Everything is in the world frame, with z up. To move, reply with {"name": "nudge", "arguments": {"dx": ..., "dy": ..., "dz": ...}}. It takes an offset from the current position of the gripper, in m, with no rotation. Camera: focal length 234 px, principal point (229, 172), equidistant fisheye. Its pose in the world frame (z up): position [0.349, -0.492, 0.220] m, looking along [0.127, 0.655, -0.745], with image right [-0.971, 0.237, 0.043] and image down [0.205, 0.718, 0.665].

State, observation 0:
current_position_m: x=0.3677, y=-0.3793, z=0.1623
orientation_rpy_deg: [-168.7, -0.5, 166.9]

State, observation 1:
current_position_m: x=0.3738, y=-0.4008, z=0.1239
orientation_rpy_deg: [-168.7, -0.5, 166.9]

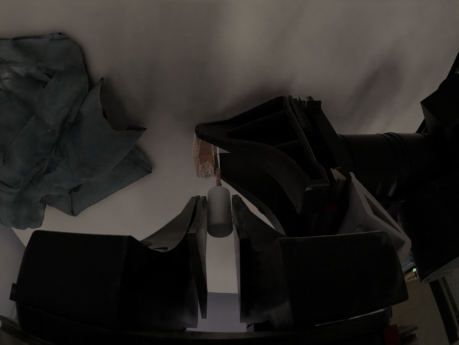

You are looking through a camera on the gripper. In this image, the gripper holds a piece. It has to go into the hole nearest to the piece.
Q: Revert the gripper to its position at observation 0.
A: {"name": "nudge", "arguments": {"dx": -0.0061, "dy": 0.0215, "dz": 0.0384}}
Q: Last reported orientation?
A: [-168.7, -0.5, 166.9]
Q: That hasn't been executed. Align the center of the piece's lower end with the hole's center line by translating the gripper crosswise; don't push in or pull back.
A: {"name": "nudge", "arguments": {"dx": 0.0106, "dy": 0.0053, "dz": 0.0000}}
